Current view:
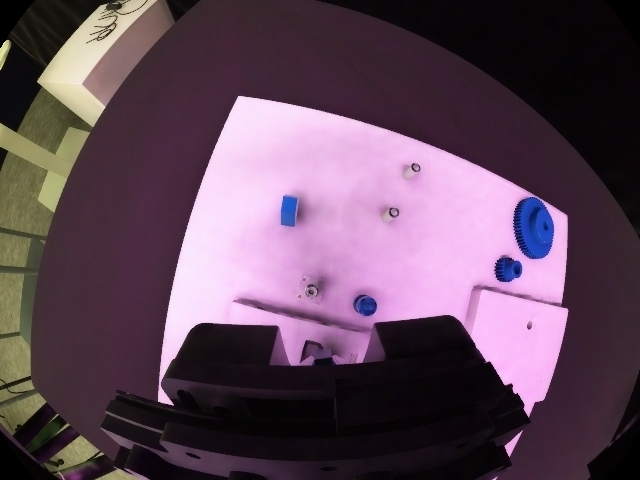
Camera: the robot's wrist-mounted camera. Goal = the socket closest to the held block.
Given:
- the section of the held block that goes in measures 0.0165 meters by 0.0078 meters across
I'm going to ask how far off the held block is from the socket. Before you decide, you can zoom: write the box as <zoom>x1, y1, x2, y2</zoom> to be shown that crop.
<zoom>280, 320, 380, 420</zoom>
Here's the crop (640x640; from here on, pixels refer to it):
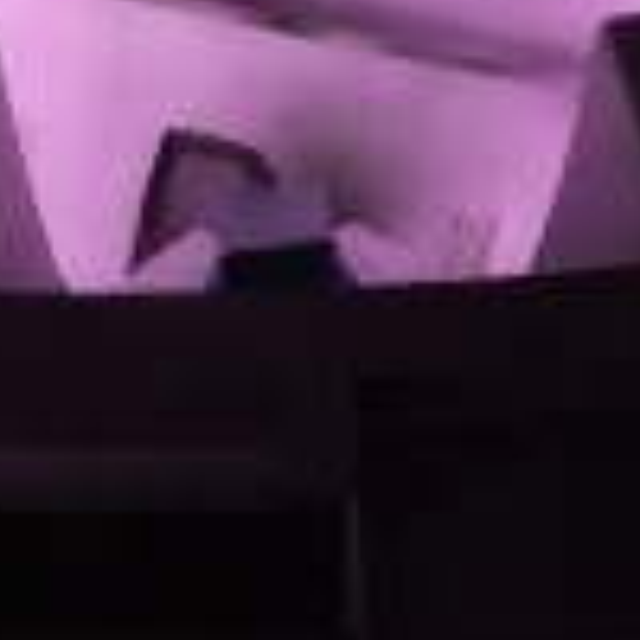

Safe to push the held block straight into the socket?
Not yet. Swing the held block's rear end 4 degrees right, pivoting on its leading end. Turn it 22 degrees clockwise, as seen from its rear end. Shift the held block 7.2 mm left and 3.2 mm toward the camera. Then slide it straight in.

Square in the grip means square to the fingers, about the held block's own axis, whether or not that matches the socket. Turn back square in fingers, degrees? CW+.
+7°

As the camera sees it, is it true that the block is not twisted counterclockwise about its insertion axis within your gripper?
No
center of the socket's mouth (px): (204, 237)
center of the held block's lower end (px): (277, 256)
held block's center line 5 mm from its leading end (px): (278, 271)
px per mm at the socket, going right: 9.4
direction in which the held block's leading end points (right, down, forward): [-0.01, 0.12, 0.99]
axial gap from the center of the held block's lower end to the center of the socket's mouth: 1.5 mm
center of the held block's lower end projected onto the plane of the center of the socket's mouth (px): (276, 251)
